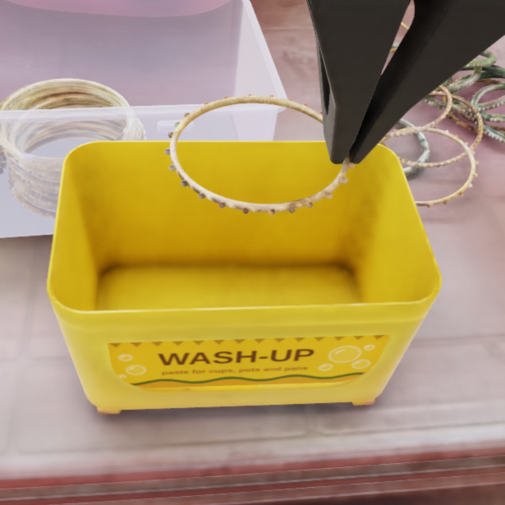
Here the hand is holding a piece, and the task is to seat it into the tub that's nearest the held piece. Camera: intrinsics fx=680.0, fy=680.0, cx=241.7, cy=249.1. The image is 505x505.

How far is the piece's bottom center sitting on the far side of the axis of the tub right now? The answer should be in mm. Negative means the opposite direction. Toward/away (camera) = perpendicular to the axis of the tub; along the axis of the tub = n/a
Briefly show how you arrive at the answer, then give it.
Bottom at (259, 152), tub at (241, 216)
Gap along the axis ≈ 32.4 mm
Pushed straight in, it lands at (252, 226)
Its miss has a component of 8.9 px toward the camera
Scale that way ≈ 2.05 px/mm
Offset = 8.9 / 2.05 = 4.3 mm
So: -4.3
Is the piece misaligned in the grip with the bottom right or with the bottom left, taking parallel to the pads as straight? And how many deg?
Hard to tell from this view: somewhere between 22 deg left and 6 deg right. A closer look or another angle would help.
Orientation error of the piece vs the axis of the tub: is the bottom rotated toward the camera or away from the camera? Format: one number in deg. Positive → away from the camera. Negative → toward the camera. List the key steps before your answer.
If it were straight, the piece would be seen about 51° from end-on
It's seen about 52° from end-on
Its upper end leans 52 - 51 = 1° away from the camera, so its bottom points toward the camera
So: -1
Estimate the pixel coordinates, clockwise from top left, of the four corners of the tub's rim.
(70, 144), (390, 142), (446, 303), (44, 313)
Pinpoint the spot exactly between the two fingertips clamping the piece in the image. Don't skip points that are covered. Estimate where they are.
(341, 150)
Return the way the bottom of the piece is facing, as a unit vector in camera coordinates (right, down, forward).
[-0.05, 0.69, 0.72]
